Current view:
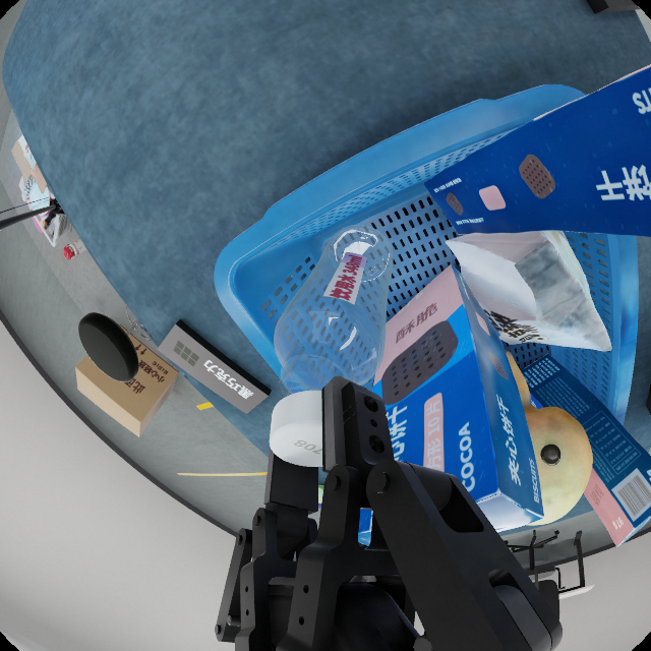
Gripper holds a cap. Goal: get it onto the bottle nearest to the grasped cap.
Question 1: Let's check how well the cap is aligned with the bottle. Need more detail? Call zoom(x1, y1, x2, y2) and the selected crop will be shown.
zoom(250, 350, 380, 480)
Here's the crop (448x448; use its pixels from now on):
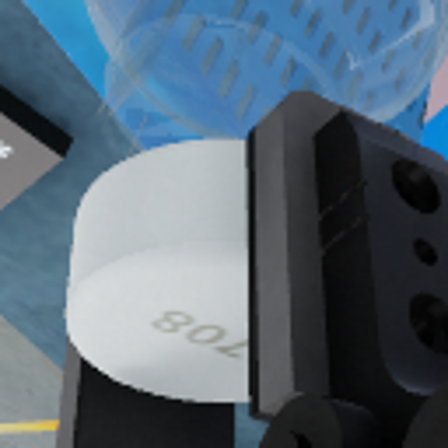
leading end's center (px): (222, 224)
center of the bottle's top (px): (207, 153)
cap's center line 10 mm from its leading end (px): (222, 293)
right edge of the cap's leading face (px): (361, 240)
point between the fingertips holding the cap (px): (240, 261)
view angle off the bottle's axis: 50°
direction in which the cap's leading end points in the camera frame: [-0.02, -0.62, 0.79]
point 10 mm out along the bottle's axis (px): (185, 211)
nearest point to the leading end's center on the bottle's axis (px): (185, 213)
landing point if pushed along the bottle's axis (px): (242, 164)

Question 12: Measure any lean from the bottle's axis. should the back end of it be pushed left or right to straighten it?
left

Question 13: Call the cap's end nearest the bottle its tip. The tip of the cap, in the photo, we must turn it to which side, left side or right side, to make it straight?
right
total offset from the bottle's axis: 5 mm
